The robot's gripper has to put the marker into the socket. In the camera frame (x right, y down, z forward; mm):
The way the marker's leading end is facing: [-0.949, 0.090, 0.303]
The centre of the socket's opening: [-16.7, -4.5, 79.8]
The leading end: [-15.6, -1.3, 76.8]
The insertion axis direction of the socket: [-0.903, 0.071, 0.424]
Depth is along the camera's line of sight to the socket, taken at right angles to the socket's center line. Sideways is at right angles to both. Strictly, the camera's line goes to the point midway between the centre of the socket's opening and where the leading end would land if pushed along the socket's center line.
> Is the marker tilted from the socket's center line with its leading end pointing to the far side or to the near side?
Near side

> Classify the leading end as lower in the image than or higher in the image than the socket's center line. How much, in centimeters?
0.31 cm lower

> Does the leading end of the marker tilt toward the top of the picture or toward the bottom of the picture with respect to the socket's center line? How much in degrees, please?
0°

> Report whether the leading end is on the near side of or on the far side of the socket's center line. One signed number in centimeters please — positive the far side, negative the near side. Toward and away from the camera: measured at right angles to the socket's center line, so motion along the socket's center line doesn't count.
-0.26
